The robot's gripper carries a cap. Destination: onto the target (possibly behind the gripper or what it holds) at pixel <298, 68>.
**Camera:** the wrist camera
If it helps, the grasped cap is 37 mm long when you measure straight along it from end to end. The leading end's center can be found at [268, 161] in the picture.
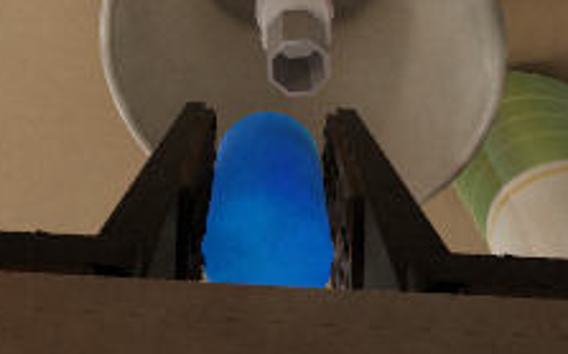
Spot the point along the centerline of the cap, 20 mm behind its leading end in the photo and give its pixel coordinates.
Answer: [267, 208]
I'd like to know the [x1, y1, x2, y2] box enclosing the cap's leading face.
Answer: [216, 111, 319, 211]
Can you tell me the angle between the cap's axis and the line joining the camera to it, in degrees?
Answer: 26
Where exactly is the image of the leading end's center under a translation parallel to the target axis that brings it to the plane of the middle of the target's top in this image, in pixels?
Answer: [268, 78]
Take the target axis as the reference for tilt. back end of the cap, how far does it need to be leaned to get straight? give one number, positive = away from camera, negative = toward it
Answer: +11°
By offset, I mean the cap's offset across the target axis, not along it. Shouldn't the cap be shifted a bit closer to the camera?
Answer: Yes
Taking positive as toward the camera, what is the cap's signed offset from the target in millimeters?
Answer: -3 mm
